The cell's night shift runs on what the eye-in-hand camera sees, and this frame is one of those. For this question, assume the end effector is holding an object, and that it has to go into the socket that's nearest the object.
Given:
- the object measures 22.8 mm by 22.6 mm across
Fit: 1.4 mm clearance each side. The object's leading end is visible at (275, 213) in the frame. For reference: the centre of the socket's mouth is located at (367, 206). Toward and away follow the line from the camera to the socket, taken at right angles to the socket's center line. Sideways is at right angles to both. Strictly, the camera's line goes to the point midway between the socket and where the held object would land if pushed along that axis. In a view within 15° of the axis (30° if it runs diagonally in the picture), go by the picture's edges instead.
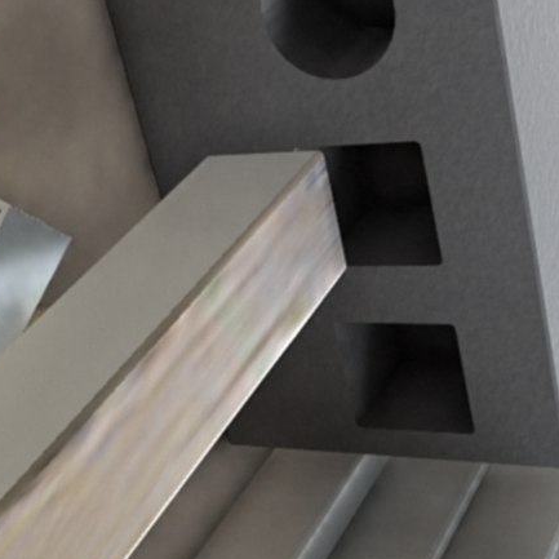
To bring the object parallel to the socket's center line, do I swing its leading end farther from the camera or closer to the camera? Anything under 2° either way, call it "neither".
neither
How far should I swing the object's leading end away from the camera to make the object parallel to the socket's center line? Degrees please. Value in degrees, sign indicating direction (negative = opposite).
-1
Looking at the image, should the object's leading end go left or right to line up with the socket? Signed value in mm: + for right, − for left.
12
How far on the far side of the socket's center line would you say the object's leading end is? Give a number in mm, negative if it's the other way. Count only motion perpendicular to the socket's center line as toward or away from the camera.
-2
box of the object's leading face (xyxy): [204, 150, 347, 270]
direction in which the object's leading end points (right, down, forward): [0.47, -0.48, 0.74]
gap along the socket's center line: 23 mm
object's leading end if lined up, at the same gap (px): (322, 264)
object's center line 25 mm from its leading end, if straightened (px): (214, 282)
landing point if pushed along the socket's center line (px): (323, 158)
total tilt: 1°
